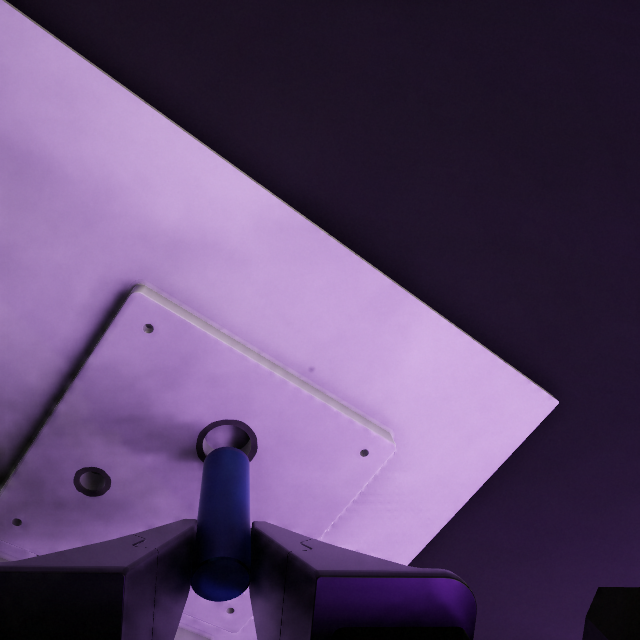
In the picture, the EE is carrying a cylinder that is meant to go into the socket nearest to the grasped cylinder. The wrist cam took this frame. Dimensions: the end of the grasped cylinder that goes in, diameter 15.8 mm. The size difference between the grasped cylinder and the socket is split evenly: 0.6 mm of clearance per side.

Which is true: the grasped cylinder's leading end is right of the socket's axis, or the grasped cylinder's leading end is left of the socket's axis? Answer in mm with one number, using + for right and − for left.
0.3
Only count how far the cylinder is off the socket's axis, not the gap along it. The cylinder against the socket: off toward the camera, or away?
away
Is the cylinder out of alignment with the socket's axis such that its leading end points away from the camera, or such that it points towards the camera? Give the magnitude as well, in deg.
1° towards
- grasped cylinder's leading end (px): [226, 464]
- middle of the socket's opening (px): [227, 445]
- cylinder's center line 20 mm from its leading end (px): [224, 504]
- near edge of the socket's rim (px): [228, 424]
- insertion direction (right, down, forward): [-0.13, -0.36, 0.92]
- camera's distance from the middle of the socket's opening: 20.0 cm
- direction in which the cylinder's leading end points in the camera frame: [-0.13, -0.37, 0.92]
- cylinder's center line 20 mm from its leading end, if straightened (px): [224, 503]
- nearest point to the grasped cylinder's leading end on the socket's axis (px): [226, 458]
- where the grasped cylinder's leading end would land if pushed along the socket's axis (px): [227, 451]
